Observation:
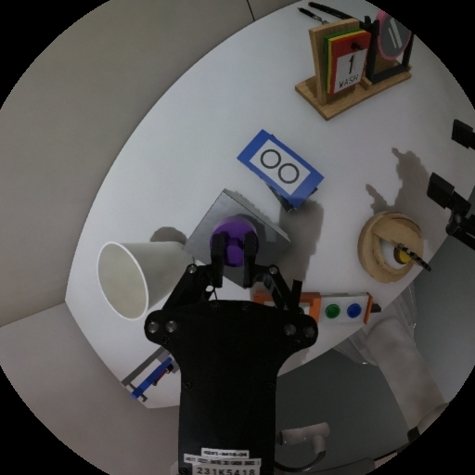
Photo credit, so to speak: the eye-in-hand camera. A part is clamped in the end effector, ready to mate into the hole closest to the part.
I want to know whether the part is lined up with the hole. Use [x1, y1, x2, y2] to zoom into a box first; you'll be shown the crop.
[160, 150, 300, 290]
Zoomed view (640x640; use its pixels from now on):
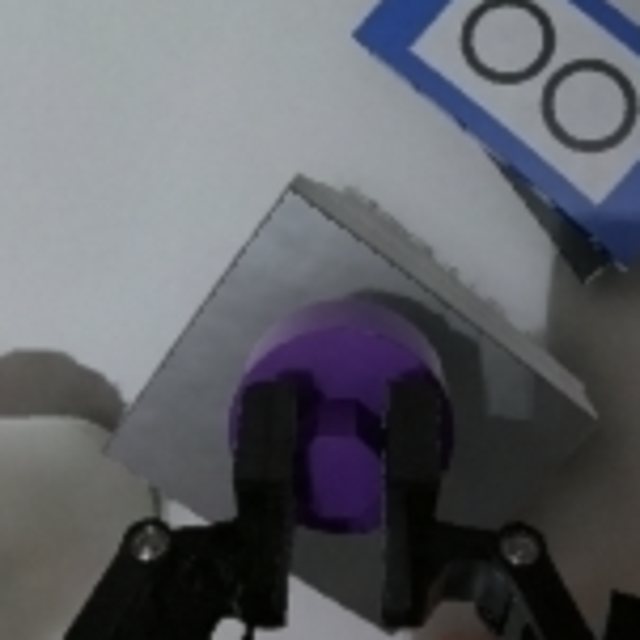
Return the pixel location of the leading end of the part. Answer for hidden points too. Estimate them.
(343, 396)
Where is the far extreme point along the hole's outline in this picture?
(334, 535)
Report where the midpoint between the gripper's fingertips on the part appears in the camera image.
(340, 421)
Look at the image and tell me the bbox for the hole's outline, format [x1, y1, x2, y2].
[250, 374, 430, 535]
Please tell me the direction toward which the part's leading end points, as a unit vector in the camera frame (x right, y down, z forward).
[0.01, -0.38, 0.93]
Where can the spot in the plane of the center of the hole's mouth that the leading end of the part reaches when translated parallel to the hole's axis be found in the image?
(347, 350)
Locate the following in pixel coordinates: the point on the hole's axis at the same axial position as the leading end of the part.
(335, 517)
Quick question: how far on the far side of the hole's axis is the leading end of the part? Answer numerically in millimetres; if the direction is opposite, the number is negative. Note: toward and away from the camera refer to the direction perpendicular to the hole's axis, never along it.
-26.2
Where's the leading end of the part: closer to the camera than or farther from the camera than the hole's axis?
Closer
